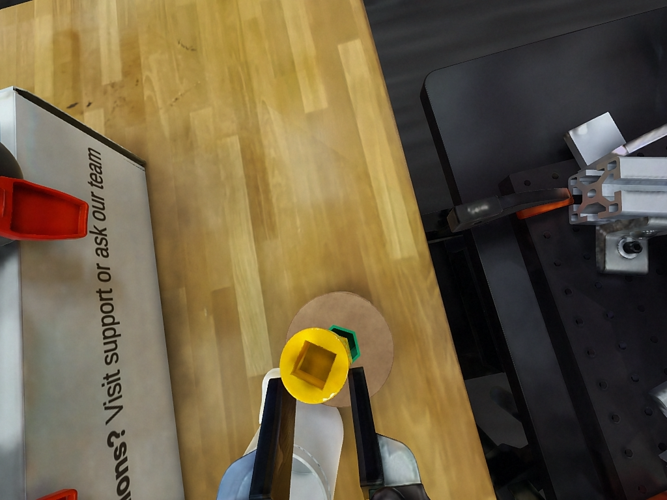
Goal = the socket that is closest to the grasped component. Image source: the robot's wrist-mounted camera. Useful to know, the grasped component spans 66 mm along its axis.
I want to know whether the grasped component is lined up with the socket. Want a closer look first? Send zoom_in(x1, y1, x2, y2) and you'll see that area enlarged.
zoom_in(230, 280, 400, 450)
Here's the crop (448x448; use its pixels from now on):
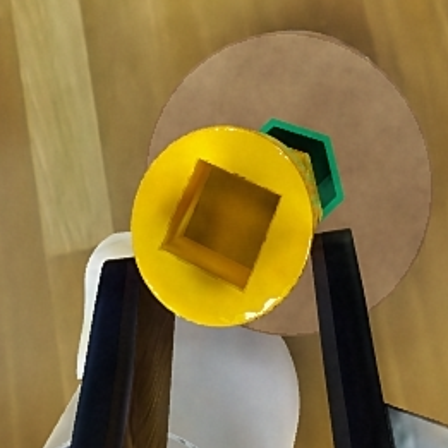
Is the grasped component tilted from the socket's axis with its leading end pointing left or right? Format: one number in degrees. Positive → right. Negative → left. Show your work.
Leading end at (267, 195)
50 mm back along its center line: (237, 214)
If it were straight, that would be at (240, 269)
The difference has a component of 4.6 px left
At about 5.63 px/mm, that's 4.6 / 5.63 = 0.8 mm
Its tail end leans asin(0.8 / 50) = 1° that way, so its leading end points right
=> 1
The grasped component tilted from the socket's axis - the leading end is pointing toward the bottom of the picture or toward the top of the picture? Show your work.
Leading end at (267, 195)
50 mm back along its center line: (237, 214)
If it were straight, that would be at (240, 269)
The difference has a component of 54.0 px toward the top of the picture
At about 6.03 px/mm, that's 54.0 / 6.03 = 9.0 mm
Its tail end leans asin(9.0 / 50) = 10° that way, so its leading end points toward the bottom of the picture
=> down
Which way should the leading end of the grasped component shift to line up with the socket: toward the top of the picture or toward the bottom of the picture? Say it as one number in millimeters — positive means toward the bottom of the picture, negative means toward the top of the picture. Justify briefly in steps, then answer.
Leading end at (267, 195), socket at (285, 179)
Gap along the axis ≈ 25.9 mm
Pushed straight in, it lands at (275, 172)
Its miss has a component of 6.5 px toward the top of the picture
Scale that way ≈ 3.63 px/mm
Offset = 6.5 / 3.63 = 1.8 mm
=> 1.8
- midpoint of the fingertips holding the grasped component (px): (237, 269)
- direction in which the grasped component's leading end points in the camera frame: [0.10, 0.33, 0.94]
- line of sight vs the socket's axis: 13 deg
